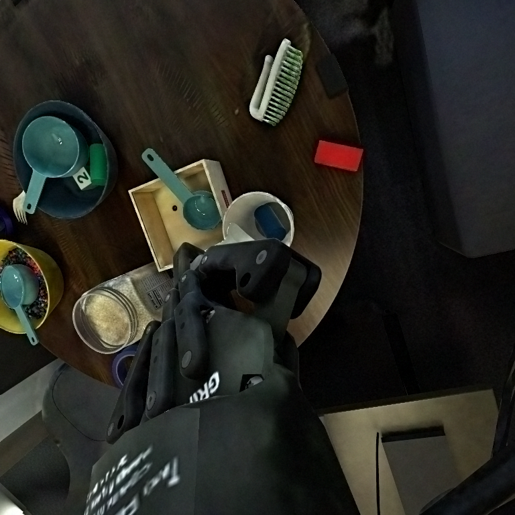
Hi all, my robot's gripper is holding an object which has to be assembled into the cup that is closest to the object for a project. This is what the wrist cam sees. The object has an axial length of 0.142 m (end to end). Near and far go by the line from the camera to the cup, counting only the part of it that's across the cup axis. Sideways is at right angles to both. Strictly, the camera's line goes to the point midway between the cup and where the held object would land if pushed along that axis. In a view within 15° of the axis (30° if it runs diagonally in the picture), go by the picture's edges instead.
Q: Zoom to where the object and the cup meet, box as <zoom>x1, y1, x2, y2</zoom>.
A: <zoom>190, 170, 350, 330</zoom>
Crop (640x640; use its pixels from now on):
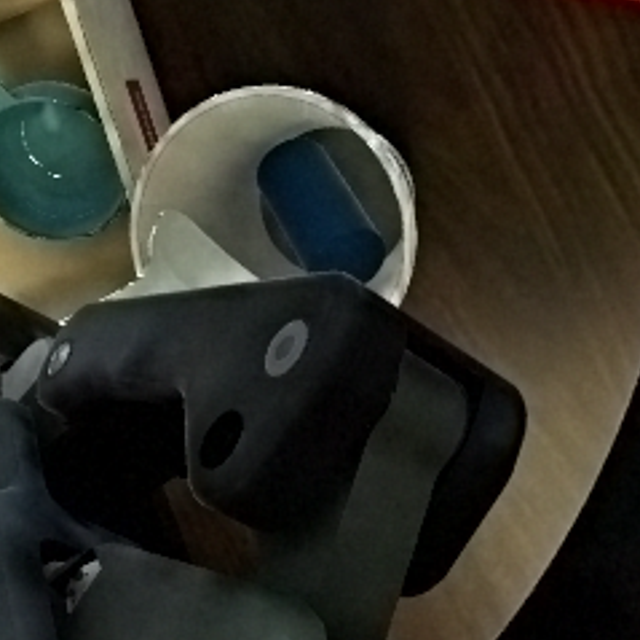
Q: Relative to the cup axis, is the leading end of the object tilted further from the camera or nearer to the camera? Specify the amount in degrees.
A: 0°
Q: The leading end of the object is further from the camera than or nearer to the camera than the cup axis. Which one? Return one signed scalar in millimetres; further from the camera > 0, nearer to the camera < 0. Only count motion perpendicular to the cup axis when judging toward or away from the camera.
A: -4.3
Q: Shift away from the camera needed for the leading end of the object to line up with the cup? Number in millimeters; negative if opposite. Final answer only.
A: 4.3
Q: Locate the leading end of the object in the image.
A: (228, 258)
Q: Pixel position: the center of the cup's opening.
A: (268, 235)
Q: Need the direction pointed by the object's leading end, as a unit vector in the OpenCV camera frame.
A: [0.23, -0.22, 0.95]
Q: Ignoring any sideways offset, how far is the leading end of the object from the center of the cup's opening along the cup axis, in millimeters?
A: Hard to tell from this far: about 47 to 87 mm. A closer look would settle it.
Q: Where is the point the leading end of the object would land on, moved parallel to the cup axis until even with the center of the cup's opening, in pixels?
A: (280, 229)
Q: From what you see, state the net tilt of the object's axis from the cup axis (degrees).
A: 0°
